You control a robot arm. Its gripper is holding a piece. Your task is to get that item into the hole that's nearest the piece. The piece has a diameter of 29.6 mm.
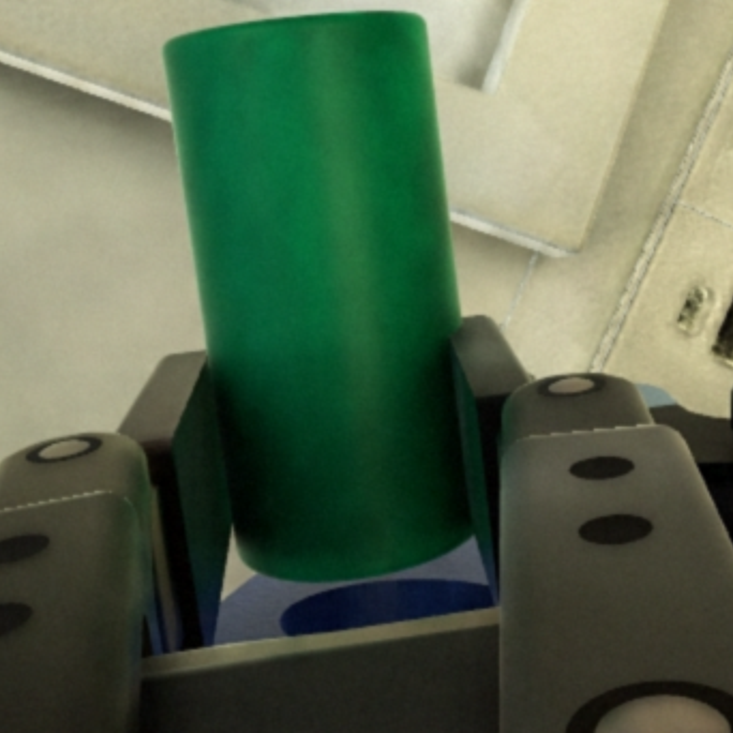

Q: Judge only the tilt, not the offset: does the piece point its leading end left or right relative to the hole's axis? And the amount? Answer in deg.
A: right, 6.4 deg
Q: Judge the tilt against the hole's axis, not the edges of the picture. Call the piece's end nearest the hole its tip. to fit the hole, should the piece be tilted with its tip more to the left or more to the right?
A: left
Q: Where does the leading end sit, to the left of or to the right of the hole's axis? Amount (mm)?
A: left, 5 mm
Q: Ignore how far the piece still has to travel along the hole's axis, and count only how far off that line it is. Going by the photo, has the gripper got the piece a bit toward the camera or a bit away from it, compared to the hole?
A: A bit toward the camera, 5 mm.
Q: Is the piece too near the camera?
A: Yes
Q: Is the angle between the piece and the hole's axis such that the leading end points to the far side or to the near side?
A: far side
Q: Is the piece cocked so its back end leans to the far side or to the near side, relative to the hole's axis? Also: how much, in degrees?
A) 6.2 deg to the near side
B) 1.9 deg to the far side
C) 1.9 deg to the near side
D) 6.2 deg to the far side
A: A
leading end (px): (363,536)
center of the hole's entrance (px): (406,613)
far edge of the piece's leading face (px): (363,498)
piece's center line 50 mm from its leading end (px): (305,115)
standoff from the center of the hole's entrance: 11 mm
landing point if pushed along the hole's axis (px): (364,628)
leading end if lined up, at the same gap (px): (405,524)
